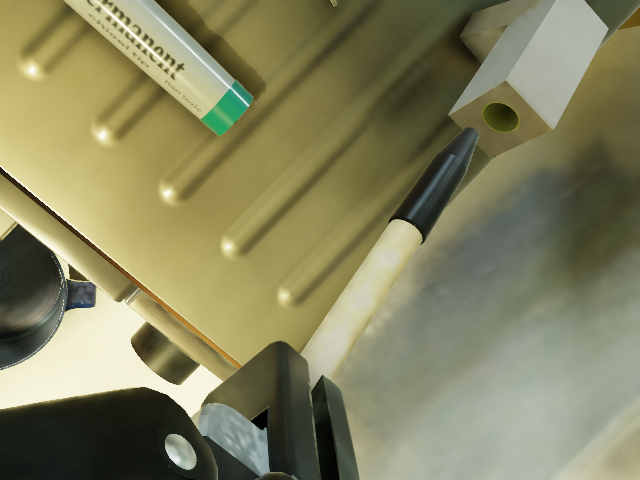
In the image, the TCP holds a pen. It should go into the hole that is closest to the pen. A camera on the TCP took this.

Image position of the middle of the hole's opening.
(500, 117)
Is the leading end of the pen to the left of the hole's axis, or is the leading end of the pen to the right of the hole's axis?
Left
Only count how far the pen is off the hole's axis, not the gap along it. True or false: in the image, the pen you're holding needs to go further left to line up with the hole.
False
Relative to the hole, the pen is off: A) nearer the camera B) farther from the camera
A
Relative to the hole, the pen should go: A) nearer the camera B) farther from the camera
B
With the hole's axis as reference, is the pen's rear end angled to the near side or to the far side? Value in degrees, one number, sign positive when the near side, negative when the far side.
1
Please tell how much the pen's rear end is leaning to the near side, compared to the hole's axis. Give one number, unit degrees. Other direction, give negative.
1
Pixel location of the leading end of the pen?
(471, 132)
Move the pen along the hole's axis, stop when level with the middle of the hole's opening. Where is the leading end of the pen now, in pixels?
(497, 91)
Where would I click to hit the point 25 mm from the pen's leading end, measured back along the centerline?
(424, 204)
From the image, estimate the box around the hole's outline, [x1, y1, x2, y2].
[483, 103, 518, 131]
